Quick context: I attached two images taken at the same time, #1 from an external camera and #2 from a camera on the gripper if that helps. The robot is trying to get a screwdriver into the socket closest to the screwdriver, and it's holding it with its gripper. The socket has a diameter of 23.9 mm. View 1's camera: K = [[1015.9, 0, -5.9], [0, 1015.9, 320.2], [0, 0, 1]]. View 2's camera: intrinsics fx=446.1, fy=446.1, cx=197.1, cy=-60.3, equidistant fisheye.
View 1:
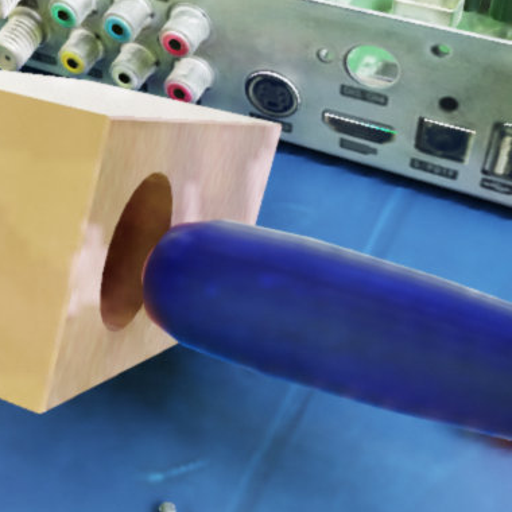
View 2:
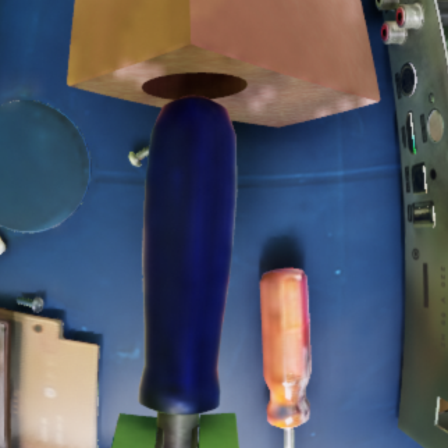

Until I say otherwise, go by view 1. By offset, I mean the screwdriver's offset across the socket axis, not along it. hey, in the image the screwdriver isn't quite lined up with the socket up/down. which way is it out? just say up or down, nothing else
down
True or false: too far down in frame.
True
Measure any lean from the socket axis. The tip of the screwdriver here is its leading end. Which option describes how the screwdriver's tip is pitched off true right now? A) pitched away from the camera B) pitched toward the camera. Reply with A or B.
A
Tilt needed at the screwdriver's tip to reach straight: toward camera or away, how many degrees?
Toward, 9°
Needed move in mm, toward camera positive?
2 mm
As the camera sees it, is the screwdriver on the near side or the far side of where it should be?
the far side
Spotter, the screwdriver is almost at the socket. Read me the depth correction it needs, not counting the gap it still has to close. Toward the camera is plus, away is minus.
+2 mm
